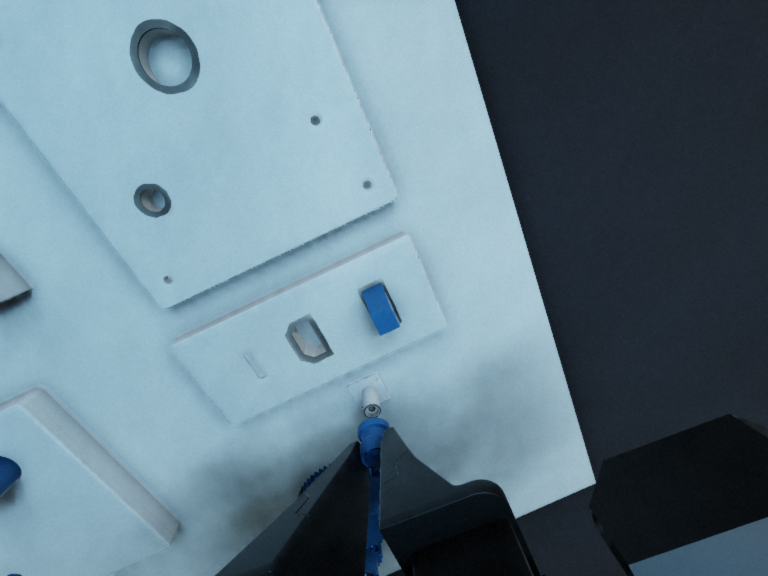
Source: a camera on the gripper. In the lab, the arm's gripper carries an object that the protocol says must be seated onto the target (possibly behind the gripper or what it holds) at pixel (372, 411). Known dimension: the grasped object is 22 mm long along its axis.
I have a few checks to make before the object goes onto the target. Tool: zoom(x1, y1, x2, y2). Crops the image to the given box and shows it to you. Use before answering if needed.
zoom(320, 380, 430, 490)
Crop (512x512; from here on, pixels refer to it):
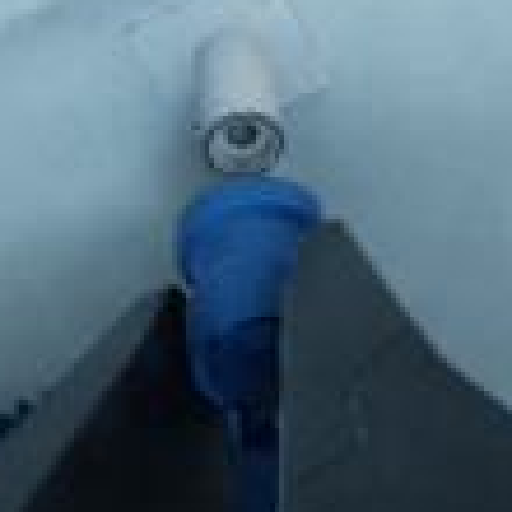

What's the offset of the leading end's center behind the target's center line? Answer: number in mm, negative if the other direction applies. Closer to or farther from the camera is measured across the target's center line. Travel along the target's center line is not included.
-0.5

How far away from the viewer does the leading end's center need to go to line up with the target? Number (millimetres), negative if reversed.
0.5

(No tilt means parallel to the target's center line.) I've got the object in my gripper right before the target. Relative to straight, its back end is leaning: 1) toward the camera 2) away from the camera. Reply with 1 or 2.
2

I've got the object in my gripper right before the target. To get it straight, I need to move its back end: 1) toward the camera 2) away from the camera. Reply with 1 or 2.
1

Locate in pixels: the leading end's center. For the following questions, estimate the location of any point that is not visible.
(249, 226)

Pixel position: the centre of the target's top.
(244, 147)

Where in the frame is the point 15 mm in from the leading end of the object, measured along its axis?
(265, 362)

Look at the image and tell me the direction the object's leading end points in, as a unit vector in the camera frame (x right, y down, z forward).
[-0.12, -0.46, 0.88]

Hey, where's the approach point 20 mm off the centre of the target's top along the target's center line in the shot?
(265, 291)

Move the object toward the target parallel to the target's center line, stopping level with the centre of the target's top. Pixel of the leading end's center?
(237, 145)

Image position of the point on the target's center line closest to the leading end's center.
(256, 228)
